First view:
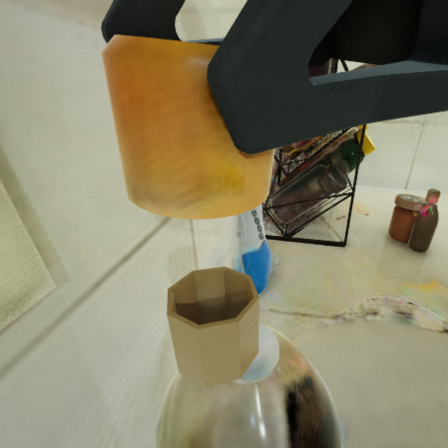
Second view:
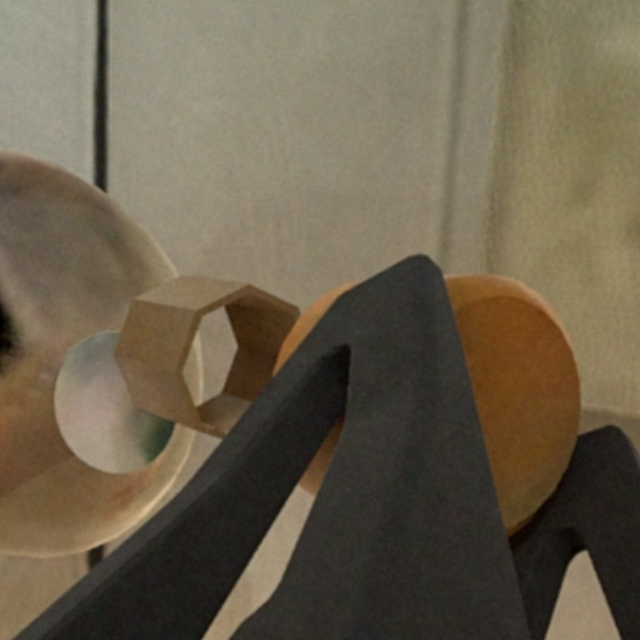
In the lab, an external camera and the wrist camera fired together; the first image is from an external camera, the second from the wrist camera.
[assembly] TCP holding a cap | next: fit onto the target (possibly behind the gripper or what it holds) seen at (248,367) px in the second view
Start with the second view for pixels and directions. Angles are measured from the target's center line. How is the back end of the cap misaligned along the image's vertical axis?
Tilted up
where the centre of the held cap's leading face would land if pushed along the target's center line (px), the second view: (249, 366)
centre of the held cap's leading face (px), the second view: (370, 397)
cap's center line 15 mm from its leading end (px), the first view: (198, 120)

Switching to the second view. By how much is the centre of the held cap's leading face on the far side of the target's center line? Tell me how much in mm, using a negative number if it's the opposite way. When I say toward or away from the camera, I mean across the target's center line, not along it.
0.3
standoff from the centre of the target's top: 34.4 mm
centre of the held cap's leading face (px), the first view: (201, 185)
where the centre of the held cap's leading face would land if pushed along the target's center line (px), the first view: (211, 293)

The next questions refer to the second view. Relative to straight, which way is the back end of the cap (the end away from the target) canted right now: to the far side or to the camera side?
Camera side

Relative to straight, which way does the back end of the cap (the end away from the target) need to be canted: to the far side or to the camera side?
Far side
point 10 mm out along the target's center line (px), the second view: (279, 375)
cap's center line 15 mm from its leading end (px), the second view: (433, 410)
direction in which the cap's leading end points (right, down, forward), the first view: [-0.09, 0.84, 0.54]
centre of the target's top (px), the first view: (213, 293)
